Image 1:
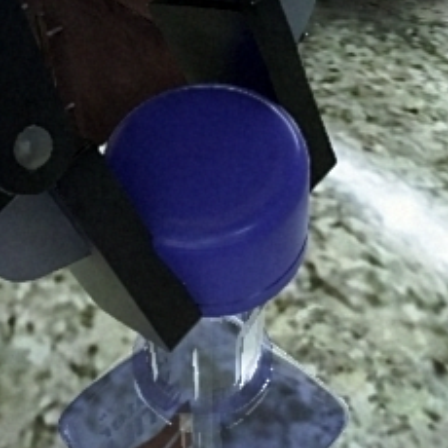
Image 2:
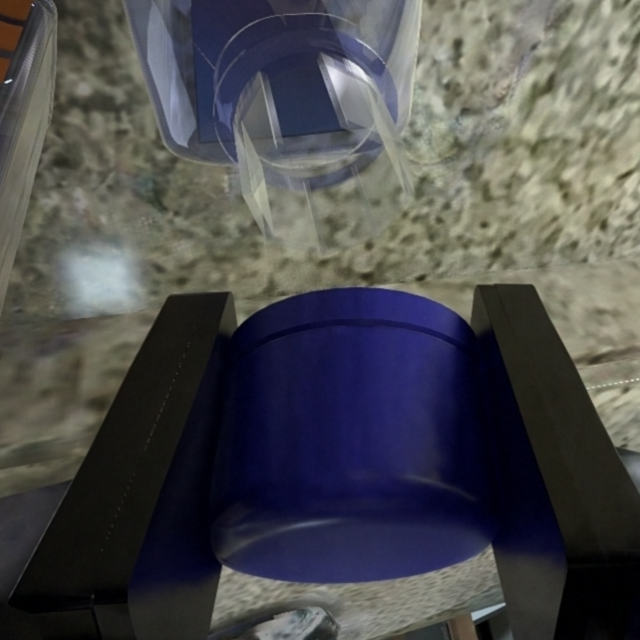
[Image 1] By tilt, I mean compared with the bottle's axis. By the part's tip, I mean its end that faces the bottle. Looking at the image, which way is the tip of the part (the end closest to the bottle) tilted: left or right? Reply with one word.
right
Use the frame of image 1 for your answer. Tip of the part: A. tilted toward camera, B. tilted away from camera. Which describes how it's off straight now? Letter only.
B
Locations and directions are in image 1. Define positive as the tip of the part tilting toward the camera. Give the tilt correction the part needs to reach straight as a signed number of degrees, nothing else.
11.4
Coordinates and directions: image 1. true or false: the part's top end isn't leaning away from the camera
true
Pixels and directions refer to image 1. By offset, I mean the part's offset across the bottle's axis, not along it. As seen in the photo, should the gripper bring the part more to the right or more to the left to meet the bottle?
It should bring it more to the left.
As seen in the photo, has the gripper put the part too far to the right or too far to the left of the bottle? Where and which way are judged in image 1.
It has put it too far to the right.
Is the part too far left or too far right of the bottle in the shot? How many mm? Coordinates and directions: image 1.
Right, 2.6 mm
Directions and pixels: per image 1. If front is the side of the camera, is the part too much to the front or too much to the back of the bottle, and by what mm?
Too much to the front, 5.7 mm.
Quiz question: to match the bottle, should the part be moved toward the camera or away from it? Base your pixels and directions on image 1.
Away from it
